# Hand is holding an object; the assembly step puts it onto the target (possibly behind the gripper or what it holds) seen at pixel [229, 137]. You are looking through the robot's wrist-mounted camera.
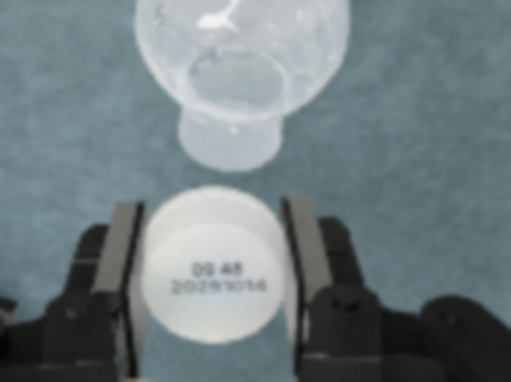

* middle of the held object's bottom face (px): (214,249)
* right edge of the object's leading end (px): (284,254)
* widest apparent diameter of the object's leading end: 142 px
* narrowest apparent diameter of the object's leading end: 119 px
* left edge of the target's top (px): (178,131)
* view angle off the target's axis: 46 degrees
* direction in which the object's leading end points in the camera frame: [0.03, -0.33, 0.94]
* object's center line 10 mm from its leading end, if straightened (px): (209,288)
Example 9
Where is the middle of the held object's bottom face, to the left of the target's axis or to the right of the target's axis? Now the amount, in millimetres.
0.5 mm left
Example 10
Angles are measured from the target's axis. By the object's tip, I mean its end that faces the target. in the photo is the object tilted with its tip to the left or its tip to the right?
left
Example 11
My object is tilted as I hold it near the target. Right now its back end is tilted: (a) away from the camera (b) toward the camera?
b
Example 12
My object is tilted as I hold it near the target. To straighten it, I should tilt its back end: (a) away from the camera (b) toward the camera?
a
